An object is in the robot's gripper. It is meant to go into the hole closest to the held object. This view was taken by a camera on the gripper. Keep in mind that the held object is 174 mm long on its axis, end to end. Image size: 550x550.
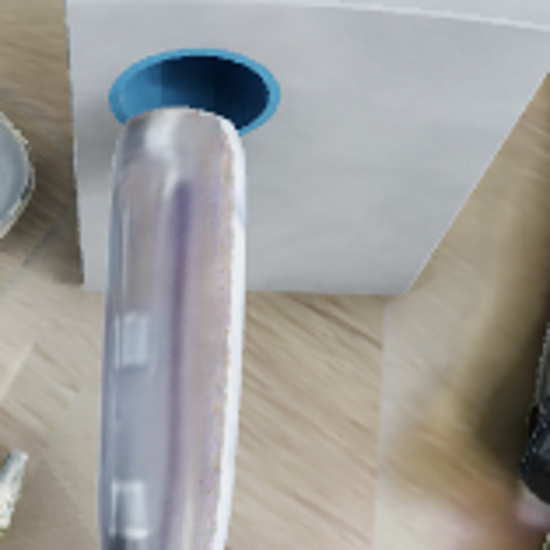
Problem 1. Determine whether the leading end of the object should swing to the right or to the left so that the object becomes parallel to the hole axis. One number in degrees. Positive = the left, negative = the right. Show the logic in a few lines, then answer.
Leading end at (180, 122)
50 mm back along its center line: (164, 502)
If it were straight, that would be at (198, 492)
The difference has a component of 36.1 px to the left
At about 8.43 px/mm, that's 36.1 / 8.43 = 4.3 mm
Its back end leans asin(4.3 / 50) = 5° that way, so its leading end points to the right
=> +5

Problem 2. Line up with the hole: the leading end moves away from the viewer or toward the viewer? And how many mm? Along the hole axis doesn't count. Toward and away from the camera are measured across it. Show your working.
Leading end at (180, 122), hole at (195, 99)
Gap along the axis ≈ 3.6 mm
Pushed straight in, it lands at (178, 100)
Its miss has a component of 0.2 px away from the viewer
Scale that way ≈ 4.25 px/mm
Offset = 0.2 / 4.25 = 0.0 mm
=> 0.0 mm

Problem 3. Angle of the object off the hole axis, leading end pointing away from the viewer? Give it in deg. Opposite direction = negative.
-10
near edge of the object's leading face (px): (177, 98)
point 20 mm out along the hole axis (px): (204, 229)
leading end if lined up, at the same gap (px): (196, 121)
